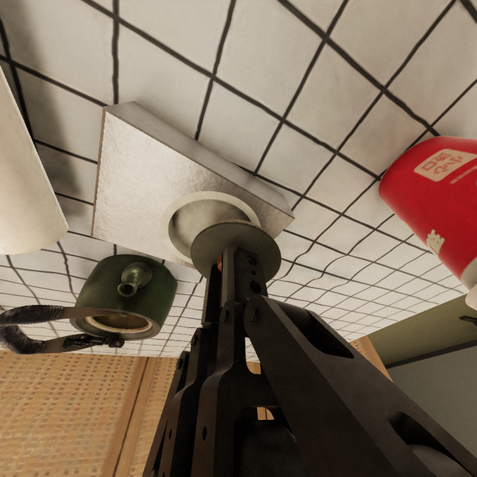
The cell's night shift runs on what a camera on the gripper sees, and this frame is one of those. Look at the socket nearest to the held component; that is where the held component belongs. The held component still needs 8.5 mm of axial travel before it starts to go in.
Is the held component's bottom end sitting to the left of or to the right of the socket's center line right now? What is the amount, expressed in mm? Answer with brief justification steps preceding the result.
Leading end at (237, 249), socket at (212, 236)
Gap along the axis ≈ 8.5 mm
Pushed straight in, it lands at (236, 241)
Its miss has a component of 24.4 px to the right
Scale that way ≈ 1.34 px/mm
Offset = 24.4 / 1.34 = 18.2 mm
Answer: 18.2 mm right
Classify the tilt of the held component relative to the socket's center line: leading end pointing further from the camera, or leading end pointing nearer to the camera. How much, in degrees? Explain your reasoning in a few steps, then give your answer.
Leading end at (237, 249)
10 mm back along its center line: (235, 258)
If it were straight, that would be at (237, 259)
The difference has a component of 0.7 px nearer to the camera
At about 0.97 px/mm, that's 0.7 / 0.97 = 0.7 mm
Its rear end leans asin(0.7 / 10) = 4° that way, so its leading end points further from the camera
Answer: 4 degrees further
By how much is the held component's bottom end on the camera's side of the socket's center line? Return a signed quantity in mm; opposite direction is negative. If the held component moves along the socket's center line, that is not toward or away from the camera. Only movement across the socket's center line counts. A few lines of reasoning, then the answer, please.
Leading end at (237, 249), socket at (212, 236)
Gap along the axis ≈ 8.5 mm
Pushed straight in, it lands at (236, 241)
Its miss has a component of 4.3 px further from the camera
Scale that way ≈ 0.99 px/mm
Offset = 4.3 / 0.99 = 4.3 mm
Answer: -4.3
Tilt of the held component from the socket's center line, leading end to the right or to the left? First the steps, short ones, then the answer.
Leading end at (237, 249)
10 mm back along its center line: (235, 258)
If it were straight, that would be at (237, 259)
The difference has a component of 2.3 px to the left
At about 1.46 px/mm, that's 2.3 / 1.46 = 1.6 mm
Its rear end leans asin(1.6 / 10) = 9° that way, so its leading end points to the right
Answer: right
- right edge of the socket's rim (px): (253, 237)
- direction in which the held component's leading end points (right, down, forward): [0.10, -0.61, 0.79]
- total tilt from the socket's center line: 10 degrees
